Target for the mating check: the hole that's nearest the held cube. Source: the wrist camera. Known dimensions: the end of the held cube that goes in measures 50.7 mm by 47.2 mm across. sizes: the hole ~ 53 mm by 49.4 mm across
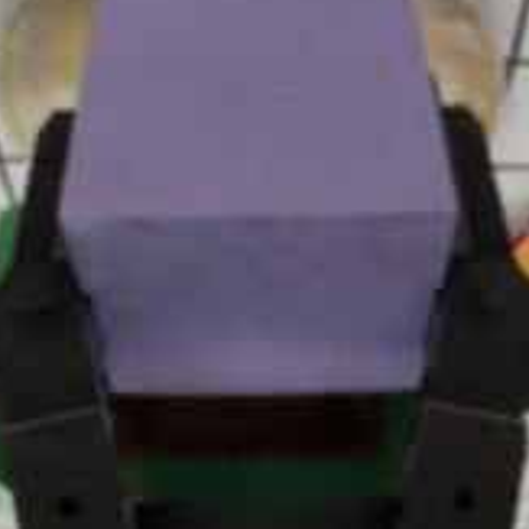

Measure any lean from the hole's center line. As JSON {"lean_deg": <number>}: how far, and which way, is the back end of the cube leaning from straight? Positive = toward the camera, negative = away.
{"lean_deg": -1.6}
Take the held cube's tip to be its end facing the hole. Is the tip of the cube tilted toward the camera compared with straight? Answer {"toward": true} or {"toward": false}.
{"toward": true}
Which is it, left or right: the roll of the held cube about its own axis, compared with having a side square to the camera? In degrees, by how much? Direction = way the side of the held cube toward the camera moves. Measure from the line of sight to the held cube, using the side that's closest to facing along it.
Right, 0.7°
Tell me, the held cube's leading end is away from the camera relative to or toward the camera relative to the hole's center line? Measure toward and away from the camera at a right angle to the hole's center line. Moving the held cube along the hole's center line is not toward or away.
Away
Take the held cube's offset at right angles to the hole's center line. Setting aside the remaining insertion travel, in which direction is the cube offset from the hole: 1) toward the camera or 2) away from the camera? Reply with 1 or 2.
2
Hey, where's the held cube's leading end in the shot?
[263, 279]
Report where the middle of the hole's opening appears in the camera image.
[221, 329]
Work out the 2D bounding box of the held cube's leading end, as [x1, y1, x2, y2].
[109, 176, 421, 396]
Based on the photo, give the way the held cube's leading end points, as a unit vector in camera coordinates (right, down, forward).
[-0.01, 0.76, 0.65]
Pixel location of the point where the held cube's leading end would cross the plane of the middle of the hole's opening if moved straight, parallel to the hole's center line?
[264, 319]
